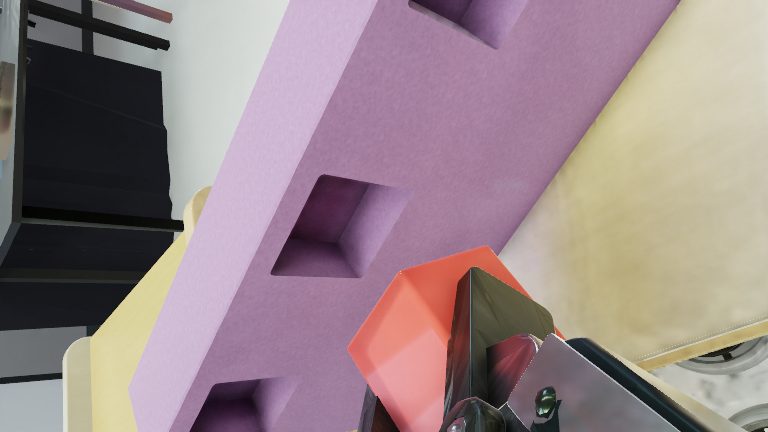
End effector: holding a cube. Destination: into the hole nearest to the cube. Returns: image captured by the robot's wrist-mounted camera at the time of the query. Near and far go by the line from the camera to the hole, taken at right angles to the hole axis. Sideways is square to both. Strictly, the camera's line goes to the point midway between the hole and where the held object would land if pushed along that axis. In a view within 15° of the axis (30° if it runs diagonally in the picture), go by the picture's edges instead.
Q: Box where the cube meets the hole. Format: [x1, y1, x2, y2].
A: [180, 32, 580, 432]
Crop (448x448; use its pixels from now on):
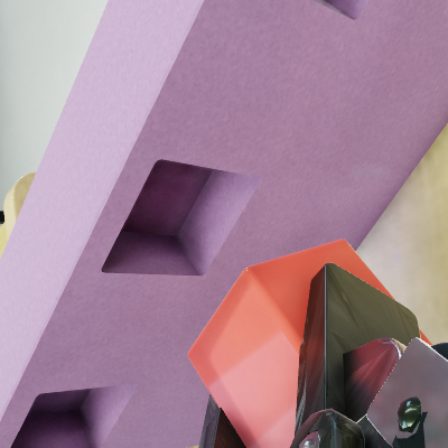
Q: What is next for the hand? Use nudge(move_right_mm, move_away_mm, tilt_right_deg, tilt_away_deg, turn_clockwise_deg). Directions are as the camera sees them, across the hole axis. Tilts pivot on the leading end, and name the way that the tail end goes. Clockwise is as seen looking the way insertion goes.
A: nudge(-5.3, -0.2, 1, -13, 11)
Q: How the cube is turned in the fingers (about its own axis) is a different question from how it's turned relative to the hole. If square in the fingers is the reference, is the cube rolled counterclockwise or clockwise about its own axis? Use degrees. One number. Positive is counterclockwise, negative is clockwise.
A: 10.2
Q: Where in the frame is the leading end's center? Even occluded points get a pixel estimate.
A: (264, 294)
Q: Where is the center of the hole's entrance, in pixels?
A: (183, 224)
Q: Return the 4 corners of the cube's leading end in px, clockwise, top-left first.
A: (243, 265), (345, 235), (280, 317), (183, 354)
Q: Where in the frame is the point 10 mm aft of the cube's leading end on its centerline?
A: (292, 334)
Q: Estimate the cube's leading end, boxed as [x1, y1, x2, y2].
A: [183, 235, 345, 354]
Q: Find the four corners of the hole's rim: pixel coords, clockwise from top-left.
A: (157, 158), (262, 178), (203, 276), (99, 272)
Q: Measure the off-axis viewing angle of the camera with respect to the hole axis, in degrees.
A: 49.5
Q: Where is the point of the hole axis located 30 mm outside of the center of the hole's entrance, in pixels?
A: (247, 315)
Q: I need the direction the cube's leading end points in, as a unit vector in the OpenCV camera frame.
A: [-0.54, -0.72, 0.45]
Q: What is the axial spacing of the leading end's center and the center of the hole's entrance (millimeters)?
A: 29
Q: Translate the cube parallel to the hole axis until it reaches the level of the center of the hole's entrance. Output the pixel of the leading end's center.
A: (201, 211)
